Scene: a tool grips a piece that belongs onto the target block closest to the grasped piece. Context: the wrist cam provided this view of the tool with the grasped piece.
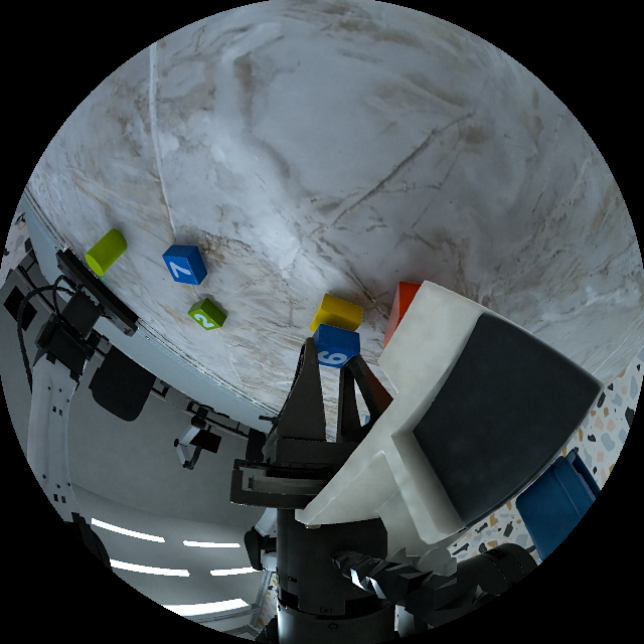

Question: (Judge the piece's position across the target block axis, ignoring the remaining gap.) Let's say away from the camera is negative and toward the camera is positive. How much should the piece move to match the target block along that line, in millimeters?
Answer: +3.1 mm
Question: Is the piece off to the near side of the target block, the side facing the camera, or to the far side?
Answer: far
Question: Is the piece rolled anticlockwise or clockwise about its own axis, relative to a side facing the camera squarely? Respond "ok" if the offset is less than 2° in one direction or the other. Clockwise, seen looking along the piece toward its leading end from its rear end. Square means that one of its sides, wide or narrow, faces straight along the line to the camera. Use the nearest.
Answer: Clockwise
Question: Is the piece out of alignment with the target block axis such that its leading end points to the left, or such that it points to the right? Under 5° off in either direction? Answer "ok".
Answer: Left
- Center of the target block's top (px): (333, 327)
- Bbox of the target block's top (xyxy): [308, 308, 361, 343]
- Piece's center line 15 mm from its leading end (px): (332, 357)
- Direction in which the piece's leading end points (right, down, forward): [0.04, -0.80, 0.60]
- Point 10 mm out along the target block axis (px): (330, 340)
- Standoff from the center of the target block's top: 6.4 mm
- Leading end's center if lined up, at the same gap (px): (331, 335)
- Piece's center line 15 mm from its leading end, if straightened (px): (328, 357)
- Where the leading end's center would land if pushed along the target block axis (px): (334, 330)
